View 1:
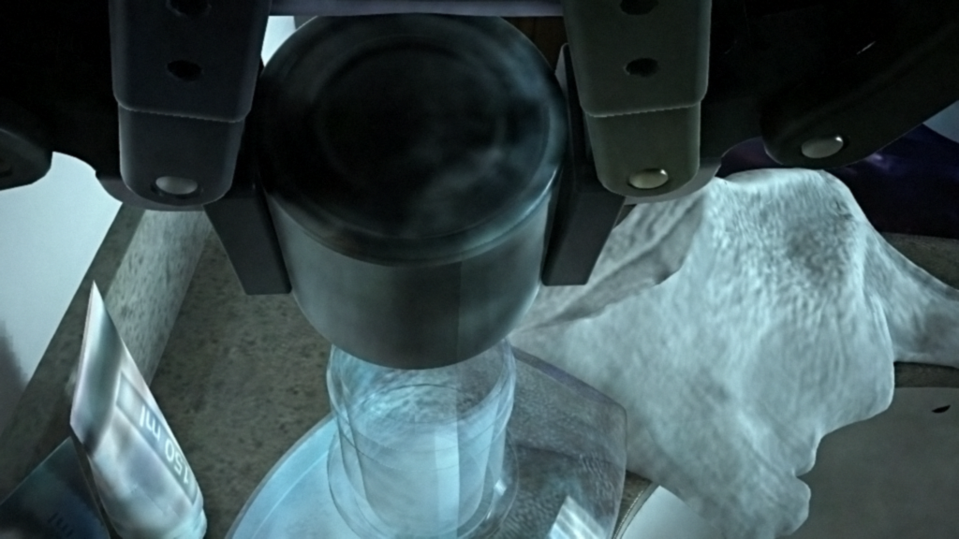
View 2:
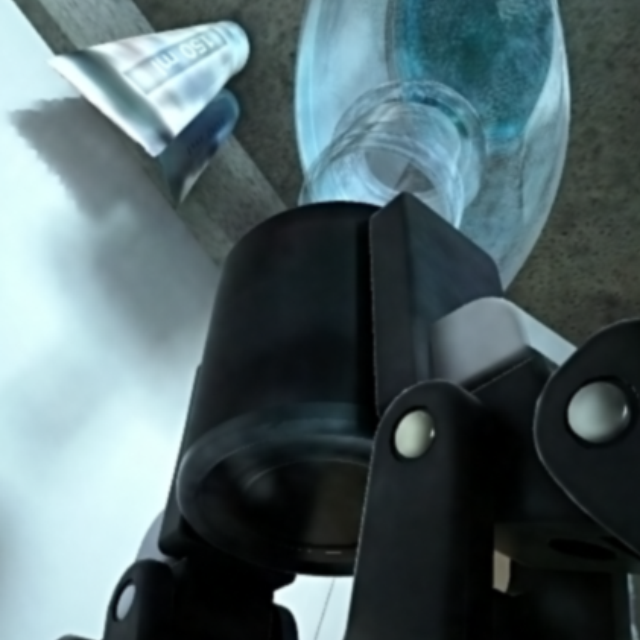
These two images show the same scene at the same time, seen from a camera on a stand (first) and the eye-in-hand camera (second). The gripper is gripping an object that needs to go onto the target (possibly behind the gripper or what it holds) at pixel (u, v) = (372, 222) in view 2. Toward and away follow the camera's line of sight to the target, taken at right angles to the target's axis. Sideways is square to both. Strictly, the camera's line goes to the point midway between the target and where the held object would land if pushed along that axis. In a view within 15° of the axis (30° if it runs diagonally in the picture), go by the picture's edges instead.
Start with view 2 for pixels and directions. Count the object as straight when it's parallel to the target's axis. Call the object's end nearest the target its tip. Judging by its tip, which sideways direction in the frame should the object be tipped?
Right
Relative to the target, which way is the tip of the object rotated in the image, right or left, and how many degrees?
Left, 16.8 degrees
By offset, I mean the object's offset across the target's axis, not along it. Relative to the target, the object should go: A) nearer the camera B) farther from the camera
A
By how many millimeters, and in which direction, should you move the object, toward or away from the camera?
0.8 mm toward the camera
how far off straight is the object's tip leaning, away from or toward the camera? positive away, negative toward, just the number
-6.7°
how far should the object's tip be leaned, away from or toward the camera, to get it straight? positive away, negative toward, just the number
+6.7°
